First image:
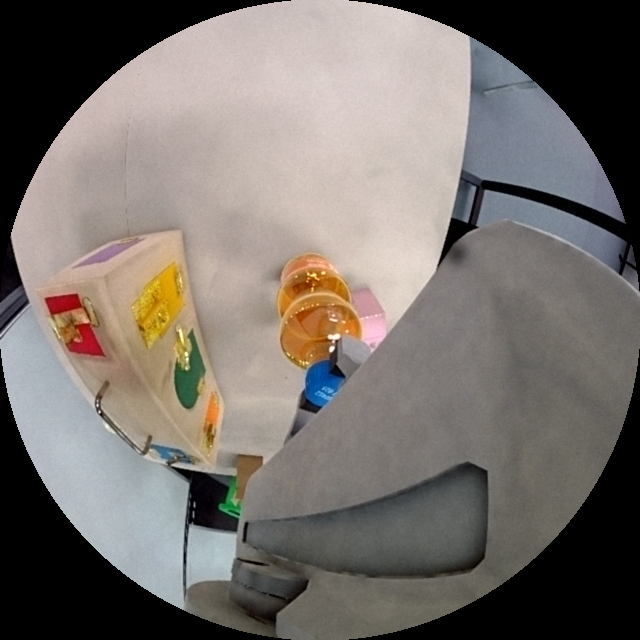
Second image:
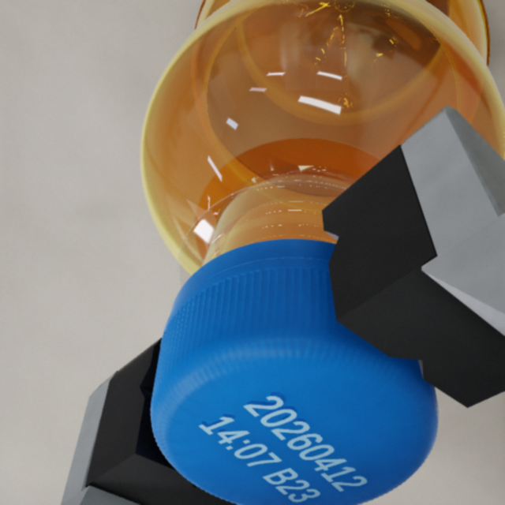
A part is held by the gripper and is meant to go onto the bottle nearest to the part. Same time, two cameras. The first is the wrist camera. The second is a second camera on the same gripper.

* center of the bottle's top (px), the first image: (328, 369)
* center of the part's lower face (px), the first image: (329, 375)
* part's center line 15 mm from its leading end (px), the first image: (330, 396)
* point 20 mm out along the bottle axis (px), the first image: (333, 396)
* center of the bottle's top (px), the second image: (298, 310)
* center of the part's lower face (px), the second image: (292, 334)
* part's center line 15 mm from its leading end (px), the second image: (292, 452)
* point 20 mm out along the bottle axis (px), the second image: (276, 456)
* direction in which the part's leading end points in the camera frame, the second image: [0.06, -0.62, 0.78]
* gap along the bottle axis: 4.4 mm
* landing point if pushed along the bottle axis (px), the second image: (296, 308)
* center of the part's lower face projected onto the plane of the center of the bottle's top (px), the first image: (328, 370)
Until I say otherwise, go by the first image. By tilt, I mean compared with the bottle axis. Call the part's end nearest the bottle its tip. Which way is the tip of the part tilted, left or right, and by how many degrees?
Right, 6 degrees
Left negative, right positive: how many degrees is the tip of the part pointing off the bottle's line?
6°
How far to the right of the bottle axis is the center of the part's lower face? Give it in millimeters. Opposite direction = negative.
0.3
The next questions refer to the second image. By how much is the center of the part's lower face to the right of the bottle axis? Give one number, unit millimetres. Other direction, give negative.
-0.3
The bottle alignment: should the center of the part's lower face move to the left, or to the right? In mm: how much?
right, 0.3 mm
